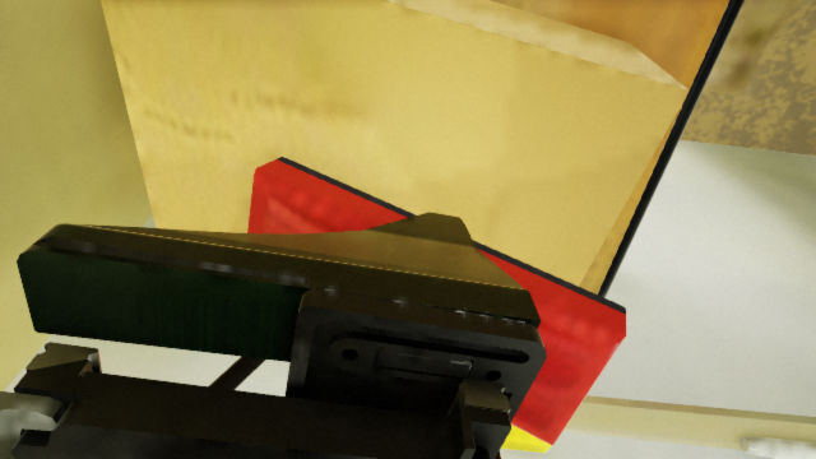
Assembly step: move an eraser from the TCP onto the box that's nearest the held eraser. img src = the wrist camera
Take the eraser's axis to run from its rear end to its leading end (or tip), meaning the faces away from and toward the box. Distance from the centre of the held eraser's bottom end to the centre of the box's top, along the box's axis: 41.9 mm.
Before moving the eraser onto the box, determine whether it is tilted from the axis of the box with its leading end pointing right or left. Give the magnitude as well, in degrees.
20.9 deg right
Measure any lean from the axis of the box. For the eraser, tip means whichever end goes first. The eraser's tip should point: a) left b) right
a
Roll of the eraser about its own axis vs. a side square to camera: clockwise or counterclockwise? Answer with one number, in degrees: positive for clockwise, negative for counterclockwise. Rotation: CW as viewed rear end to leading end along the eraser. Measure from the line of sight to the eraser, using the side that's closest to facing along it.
-13.5
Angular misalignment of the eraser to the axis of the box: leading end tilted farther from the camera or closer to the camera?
farther
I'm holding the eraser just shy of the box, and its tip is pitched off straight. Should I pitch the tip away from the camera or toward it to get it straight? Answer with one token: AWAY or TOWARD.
TOWARD
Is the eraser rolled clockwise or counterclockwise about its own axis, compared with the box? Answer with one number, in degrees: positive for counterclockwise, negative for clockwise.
0.1
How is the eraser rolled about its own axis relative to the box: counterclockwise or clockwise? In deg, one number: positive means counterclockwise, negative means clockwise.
0.1
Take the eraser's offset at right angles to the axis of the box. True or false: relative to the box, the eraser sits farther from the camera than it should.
True
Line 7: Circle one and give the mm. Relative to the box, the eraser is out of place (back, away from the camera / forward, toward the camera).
Back, away from the camera, 12.3 mm
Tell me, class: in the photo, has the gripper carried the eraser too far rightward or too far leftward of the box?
It has carried it too far rightward.
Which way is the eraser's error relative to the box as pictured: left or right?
Right
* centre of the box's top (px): (376, 193)
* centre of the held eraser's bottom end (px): (422, 278)
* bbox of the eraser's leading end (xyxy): [274, 155, 623, 402]
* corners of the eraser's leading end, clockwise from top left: (287, 155), (623, 304), (559, 402), (274, 259)
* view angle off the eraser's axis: 36.9 deg
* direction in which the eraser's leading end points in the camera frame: [0.38, -0.40, 0.83]
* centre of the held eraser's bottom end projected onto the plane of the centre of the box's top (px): (423, 220)
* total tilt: 22.6 deg
